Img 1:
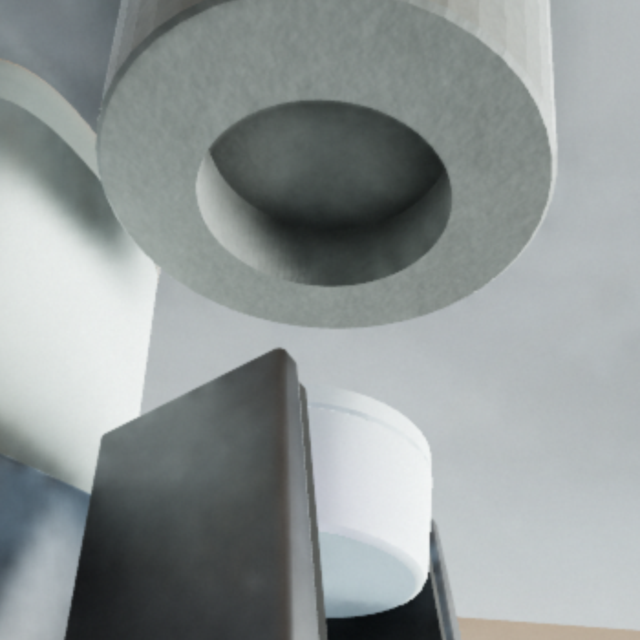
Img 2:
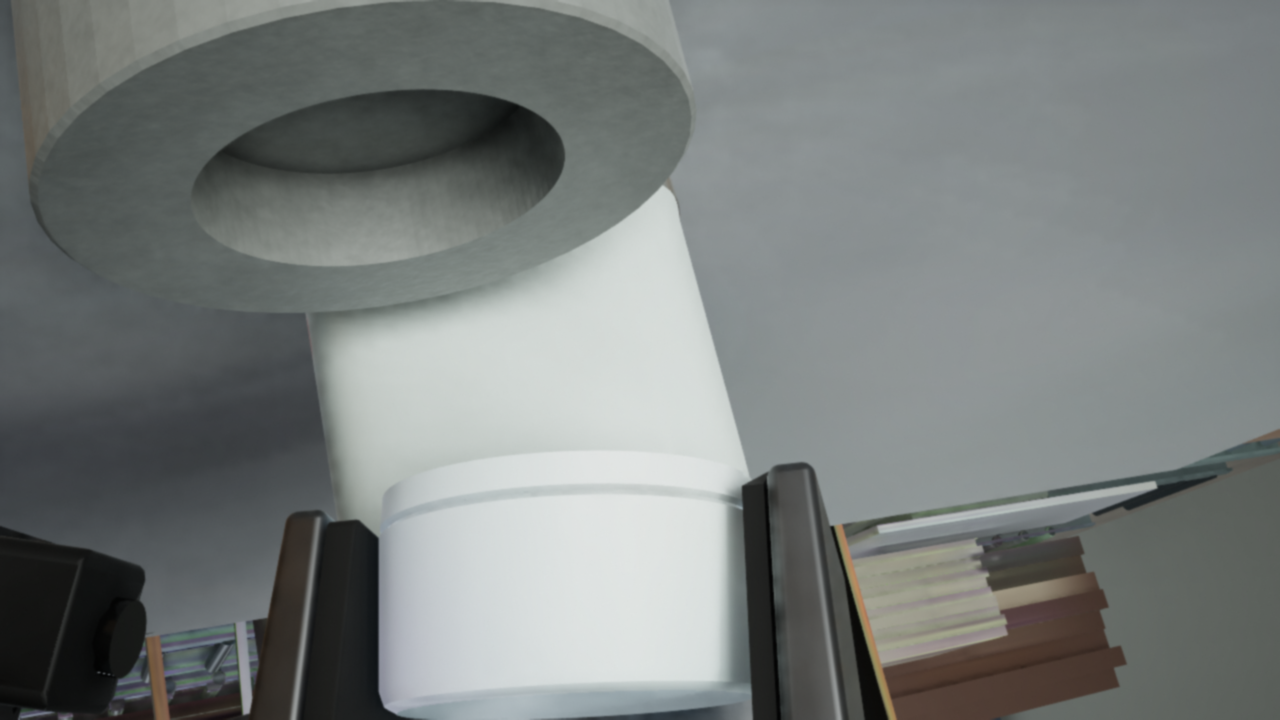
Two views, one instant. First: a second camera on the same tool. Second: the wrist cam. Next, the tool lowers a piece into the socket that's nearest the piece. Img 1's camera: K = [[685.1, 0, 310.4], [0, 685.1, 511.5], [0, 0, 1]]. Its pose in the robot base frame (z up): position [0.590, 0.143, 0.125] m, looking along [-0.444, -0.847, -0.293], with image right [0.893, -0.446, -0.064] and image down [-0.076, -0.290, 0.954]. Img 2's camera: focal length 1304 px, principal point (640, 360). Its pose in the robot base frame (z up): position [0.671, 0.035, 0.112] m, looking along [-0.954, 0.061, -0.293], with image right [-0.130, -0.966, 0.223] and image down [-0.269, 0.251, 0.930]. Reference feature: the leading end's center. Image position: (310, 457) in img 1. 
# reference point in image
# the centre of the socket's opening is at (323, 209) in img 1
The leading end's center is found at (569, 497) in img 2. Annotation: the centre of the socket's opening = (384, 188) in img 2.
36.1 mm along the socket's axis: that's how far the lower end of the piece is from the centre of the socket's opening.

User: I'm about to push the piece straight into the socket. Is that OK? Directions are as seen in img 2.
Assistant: Not yet. Swing the piece's tail end 10° right, pivoting on its leading end. Move the piece 0.012 m left and 0.003 m toward the camera. Then slide it straight in.
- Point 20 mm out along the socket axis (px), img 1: (315, 322)
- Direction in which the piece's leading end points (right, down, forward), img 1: [0.10, -0.89, 0.45]
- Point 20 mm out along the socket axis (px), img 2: (416, 364)
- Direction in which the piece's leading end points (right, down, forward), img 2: [-0.05, -0.95, 0.32]
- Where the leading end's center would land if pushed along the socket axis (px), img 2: (501, 180)
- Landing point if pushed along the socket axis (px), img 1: (323, 262)
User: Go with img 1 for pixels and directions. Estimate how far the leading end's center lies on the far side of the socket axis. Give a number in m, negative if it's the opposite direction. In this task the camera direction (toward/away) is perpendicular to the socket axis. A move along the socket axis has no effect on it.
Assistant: 0.013
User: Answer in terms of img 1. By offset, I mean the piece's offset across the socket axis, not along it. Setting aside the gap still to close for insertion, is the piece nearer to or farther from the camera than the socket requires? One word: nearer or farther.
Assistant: farther
